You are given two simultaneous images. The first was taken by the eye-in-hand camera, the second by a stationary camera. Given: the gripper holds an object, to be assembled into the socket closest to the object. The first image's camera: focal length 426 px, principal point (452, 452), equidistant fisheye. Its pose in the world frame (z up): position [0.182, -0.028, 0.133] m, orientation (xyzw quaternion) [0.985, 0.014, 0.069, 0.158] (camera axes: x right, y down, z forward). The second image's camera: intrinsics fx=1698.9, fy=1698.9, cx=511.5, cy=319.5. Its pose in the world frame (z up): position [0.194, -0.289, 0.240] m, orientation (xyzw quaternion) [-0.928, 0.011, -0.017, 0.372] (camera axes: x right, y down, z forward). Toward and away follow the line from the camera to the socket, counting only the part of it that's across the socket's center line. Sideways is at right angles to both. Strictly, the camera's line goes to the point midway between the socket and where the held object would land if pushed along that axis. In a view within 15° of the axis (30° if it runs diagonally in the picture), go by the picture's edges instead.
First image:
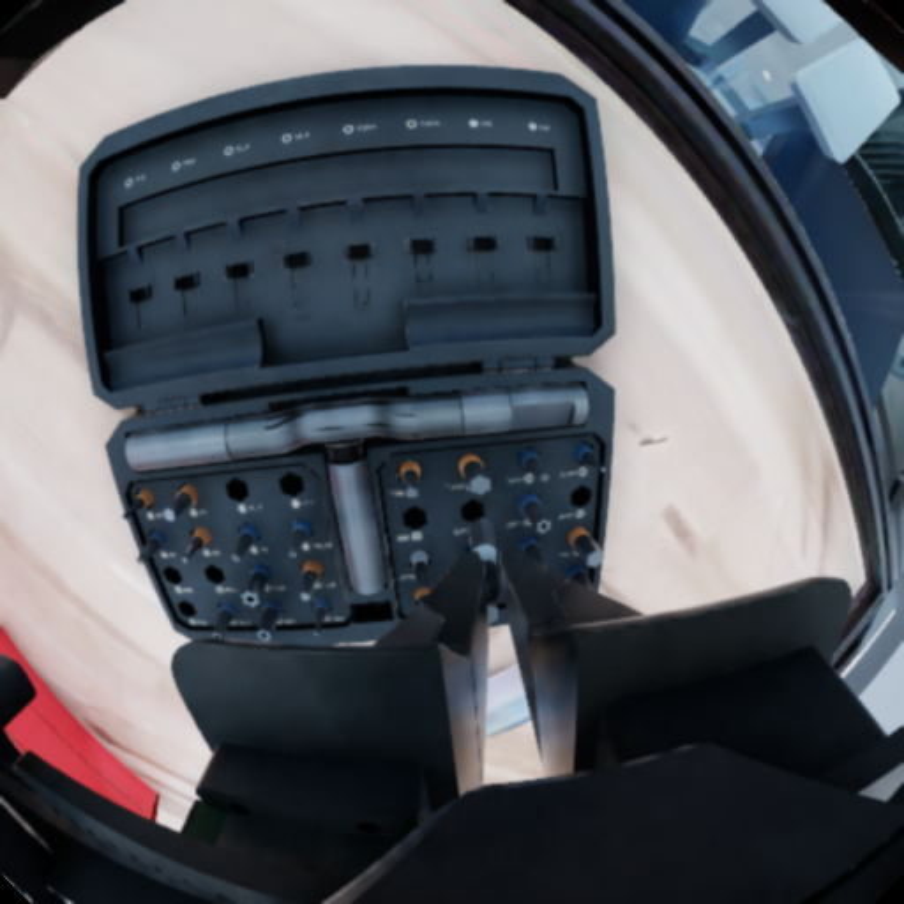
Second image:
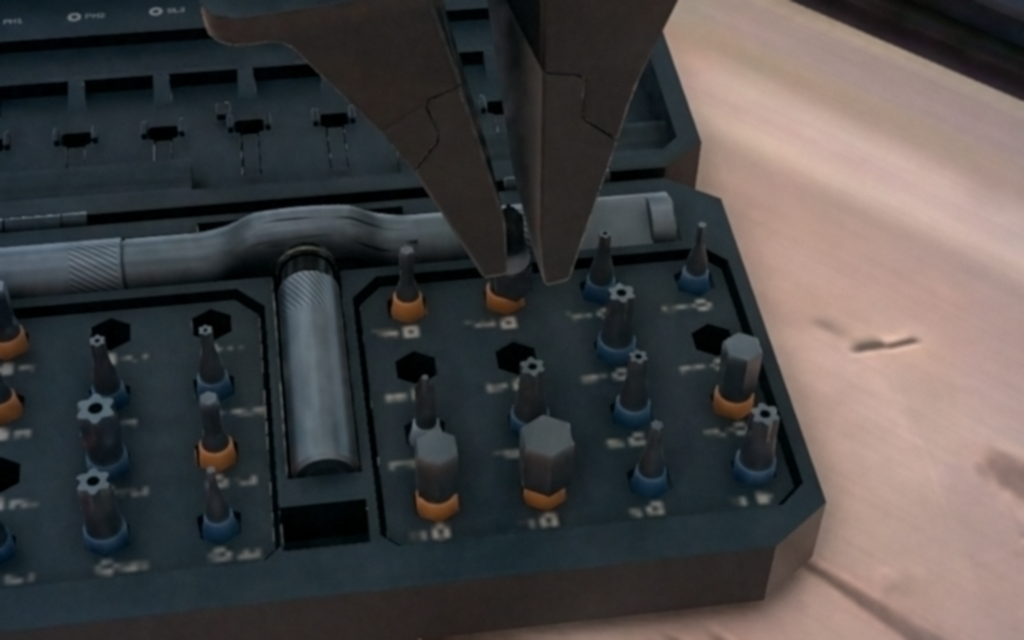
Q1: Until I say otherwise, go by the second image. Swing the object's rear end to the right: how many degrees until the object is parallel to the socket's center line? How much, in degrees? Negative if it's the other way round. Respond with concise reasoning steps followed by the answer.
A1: Leading end at (512, 285)
20 mm back along its center line: (509, 226)
If it were straight, that would be at (515, 200)
The difference has a component of 5.0 px to the left
At about 6.13 px/mm, that's 5.0 / 6.13 = 0.8 mm
Its rear end leans asin(0.8 / 20) = 2° that way, so its leading end points to the right
So: 2
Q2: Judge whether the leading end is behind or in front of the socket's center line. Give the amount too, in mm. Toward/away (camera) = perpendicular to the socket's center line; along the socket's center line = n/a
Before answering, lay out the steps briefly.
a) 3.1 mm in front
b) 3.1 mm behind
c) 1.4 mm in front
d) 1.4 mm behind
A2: The second image: leading end at (512, 285), socket at (516, 358)
The first image: leading end at (480, 526), socket at (473, 511)
Let g be the gap along the axis, d the offset away from the second image's camera, and s the offset to the right in the second image
s ≈ -1.1 mm
In the second image it looks 12.4 mm out along the axis: 0.67 g + 0.74 d = 12.4
In the first image it looks 4.4 mm out along the axis: 0.48 g - 0.78 d + 0.4 s = 4.4
Solving: g = 15.1 mm, d = 3.1 mm
So: b
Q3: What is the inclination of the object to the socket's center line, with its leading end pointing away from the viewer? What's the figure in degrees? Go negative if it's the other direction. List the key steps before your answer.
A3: If it were straight, the object would be seen about 45° from end-on
It's seen about 29° from end-on
Its rear end leans 45 - 29 = 16° toward the viewer, so its leading end points away from the viewer
So: 16
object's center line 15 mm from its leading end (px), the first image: (486, 568)
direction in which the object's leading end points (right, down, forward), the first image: [-0.06, -0.56, 0.82]
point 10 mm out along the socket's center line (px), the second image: (518, 319)
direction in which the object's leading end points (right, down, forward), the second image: [0.03, 0.46, 0.89]
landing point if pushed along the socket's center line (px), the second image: (510, 345)
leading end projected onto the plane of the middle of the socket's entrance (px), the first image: (470, 502)
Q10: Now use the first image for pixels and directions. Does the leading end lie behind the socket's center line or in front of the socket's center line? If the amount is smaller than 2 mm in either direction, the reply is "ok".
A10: in front
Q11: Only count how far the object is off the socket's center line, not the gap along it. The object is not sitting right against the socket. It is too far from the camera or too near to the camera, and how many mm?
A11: Too near to the camera, by 3.2 mm.
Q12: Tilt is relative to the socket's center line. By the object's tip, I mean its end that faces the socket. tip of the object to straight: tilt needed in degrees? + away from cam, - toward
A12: +14°
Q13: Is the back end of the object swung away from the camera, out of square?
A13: Yes
